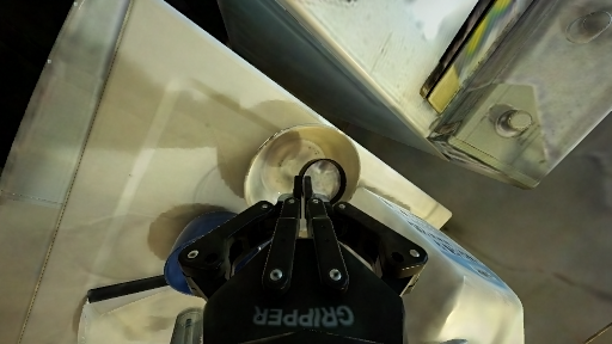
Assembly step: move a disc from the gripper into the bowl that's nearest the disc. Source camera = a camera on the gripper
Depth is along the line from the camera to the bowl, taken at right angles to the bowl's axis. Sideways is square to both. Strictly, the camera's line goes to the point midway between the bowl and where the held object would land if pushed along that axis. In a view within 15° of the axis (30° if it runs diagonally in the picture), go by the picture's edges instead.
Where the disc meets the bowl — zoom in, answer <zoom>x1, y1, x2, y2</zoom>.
<zoom>200, 40, 450, 290</zoom>
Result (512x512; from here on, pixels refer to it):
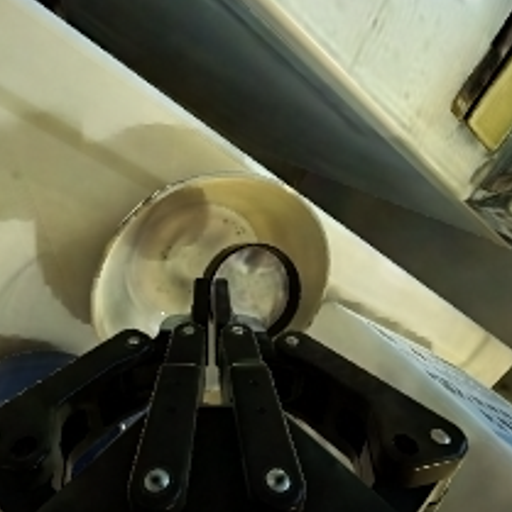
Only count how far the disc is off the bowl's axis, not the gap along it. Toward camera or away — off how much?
7.5 mm toward the camera.
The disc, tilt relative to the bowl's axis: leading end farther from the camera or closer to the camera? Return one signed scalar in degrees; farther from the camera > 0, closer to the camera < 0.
16
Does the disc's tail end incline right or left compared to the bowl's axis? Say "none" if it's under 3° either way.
Right
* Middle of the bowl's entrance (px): (222, 298)
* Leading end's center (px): (245, 290)
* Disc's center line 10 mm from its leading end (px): (253, 293)
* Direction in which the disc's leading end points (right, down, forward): [-0.32, -0.11, 0.94]
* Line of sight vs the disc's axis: 25°
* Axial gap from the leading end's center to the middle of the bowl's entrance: 16.5 mm
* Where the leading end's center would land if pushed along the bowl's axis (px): (234, 275)
